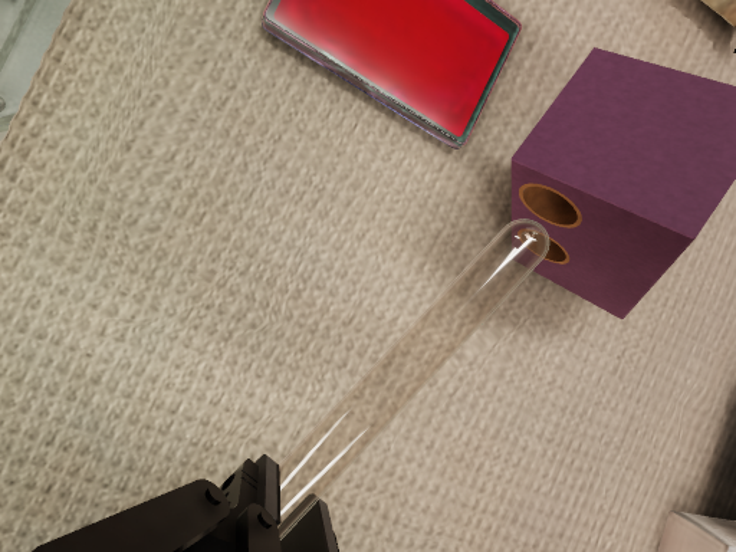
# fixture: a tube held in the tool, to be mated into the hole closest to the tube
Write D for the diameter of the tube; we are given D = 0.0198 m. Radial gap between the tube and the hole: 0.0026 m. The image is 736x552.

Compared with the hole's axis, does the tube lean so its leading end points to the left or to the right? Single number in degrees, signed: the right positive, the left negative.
7

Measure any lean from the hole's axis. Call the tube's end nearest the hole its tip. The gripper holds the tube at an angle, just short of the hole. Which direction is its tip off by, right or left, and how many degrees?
Right, 7 degrees

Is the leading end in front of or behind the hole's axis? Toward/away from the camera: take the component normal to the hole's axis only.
In front

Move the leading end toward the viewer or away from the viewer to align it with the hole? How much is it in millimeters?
6.2 mm away

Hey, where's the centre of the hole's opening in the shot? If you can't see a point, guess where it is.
(549, 206)

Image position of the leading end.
(539, 226)

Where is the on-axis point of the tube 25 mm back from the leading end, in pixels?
(498, 270)

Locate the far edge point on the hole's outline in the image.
(541, 216)

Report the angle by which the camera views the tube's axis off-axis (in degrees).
66

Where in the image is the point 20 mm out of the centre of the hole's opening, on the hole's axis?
(522, 243)

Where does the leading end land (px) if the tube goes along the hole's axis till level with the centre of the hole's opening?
(556, 202)

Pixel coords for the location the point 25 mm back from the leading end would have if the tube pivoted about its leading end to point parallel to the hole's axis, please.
(504, 274)
